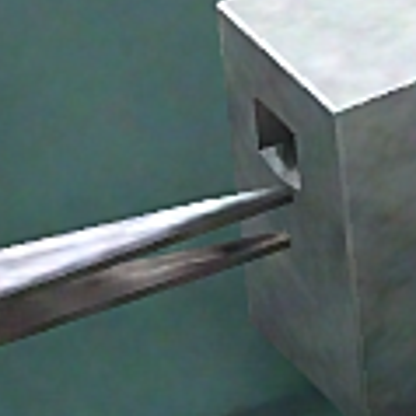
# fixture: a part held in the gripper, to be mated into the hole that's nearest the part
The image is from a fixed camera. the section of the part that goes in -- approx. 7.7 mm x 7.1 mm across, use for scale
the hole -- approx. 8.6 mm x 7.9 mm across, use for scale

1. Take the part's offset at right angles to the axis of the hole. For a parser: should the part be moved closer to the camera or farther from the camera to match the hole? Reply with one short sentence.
It should be moved farther from the camera.

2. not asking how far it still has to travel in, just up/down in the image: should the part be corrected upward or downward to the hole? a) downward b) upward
b

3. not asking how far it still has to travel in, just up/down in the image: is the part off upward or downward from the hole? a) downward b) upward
a

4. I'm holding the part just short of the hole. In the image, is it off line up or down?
down

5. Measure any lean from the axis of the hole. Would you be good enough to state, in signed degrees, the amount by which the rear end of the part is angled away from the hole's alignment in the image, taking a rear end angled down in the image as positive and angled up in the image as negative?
-5°
